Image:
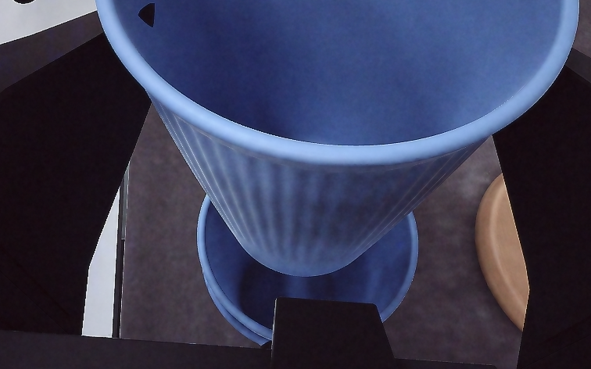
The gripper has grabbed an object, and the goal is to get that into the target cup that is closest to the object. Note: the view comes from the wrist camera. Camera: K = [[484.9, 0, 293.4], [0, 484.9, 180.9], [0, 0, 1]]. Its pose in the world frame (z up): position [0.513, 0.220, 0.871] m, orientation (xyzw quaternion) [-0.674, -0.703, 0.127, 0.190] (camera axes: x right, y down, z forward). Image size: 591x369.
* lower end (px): x=303, y=203
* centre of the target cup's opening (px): x=310, y=229
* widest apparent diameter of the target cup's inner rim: 210 px
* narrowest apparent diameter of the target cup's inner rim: 195 px
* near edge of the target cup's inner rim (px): x=277, y=332
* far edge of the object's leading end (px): x=324, y=142
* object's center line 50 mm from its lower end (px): x=313, y=130
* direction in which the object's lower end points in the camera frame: [-0.04, 0.45, 0.89]
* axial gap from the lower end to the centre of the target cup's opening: 4 mm
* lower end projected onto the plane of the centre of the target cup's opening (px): x=302, y=208
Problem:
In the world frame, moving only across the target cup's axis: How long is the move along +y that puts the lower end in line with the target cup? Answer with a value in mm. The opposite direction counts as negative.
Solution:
3
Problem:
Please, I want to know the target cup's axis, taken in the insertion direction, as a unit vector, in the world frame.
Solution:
[0.00, 0.00, -1.00]
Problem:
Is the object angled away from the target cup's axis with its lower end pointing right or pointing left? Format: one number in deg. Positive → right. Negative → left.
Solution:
3
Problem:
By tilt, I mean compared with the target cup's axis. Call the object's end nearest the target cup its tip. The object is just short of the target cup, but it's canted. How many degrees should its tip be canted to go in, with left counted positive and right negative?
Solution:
+3°
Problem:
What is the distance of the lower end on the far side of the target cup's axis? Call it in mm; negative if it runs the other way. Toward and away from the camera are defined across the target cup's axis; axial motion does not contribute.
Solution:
7
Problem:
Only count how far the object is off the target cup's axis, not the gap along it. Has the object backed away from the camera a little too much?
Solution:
Yes
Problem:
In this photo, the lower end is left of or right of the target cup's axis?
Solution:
left
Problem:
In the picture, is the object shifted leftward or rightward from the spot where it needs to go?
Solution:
It's shifted leftward.
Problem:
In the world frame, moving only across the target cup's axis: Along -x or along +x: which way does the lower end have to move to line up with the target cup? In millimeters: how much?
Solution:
+x, 8 mm
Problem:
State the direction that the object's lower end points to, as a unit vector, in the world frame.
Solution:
[0.01, 0.06, -1.00]
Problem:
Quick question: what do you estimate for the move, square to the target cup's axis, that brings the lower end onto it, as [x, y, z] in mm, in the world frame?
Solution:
[8.5, 3.0, 0.0]
